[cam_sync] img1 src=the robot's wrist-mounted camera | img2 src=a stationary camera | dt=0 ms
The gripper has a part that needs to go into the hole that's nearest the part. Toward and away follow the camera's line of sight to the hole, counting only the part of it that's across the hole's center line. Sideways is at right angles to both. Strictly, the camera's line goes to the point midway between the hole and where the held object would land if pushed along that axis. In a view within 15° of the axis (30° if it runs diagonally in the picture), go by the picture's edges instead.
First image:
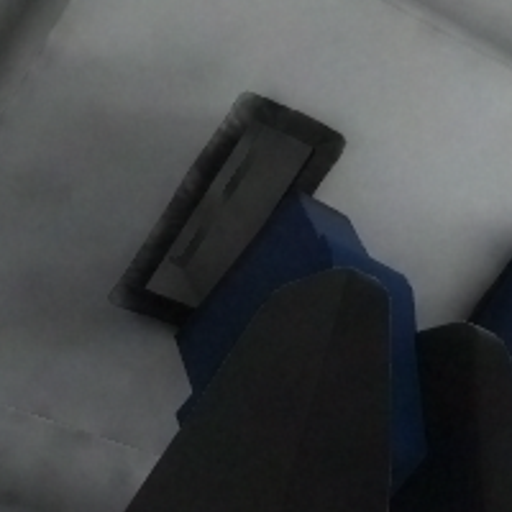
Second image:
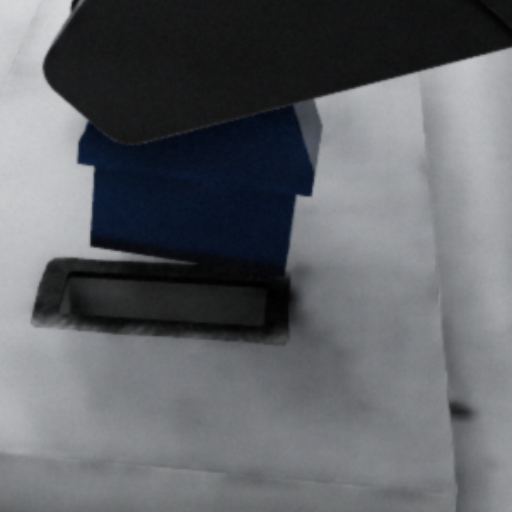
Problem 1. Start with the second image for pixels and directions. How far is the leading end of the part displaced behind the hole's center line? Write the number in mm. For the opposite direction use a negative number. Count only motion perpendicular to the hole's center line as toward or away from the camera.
3.2

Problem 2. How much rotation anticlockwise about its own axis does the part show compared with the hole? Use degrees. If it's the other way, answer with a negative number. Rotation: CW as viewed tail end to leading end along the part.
-3

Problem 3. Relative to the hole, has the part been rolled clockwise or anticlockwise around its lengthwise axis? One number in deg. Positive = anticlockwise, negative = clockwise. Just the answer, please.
-3

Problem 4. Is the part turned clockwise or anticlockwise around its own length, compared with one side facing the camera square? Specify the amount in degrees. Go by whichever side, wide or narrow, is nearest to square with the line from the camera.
Clockwise, 5°

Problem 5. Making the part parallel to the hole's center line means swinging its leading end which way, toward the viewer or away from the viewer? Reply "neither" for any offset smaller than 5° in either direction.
neither

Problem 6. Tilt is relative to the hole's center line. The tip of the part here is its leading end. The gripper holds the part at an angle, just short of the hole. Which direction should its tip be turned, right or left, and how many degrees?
Right, 5 degrees

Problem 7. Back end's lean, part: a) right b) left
a

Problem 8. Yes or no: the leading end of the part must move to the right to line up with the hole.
No

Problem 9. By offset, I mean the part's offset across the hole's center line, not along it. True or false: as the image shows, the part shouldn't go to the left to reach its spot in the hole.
False
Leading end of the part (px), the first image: (260, 276)
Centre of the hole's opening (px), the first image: (230, 220)
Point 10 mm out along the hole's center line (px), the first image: (264, 277)
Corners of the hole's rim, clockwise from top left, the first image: (253, 118), (318, 149), (209, 317), (141, 291)
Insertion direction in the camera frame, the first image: [-0.33, -0.38, 0.87]
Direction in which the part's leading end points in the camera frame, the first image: [-0.27, -0.45, 0.85]
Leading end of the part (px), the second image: (190, 243)
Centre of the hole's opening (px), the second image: (162, 297)
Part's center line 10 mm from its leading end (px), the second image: (199, 153)
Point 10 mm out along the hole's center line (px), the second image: (160, 208)
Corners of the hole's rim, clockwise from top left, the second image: (68, 270), (268, 281), (264, 326), (55, 313)
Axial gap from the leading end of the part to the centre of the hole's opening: 4.1 mm
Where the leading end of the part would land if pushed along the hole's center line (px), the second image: (190, 279)
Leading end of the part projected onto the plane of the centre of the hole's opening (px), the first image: (247, 253)

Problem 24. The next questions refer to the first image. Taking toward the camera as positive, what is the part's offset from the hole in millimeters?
-4.2 mm

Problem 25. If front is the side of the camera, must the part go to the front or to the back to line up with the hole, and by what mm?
To the front, 4.2 mm.
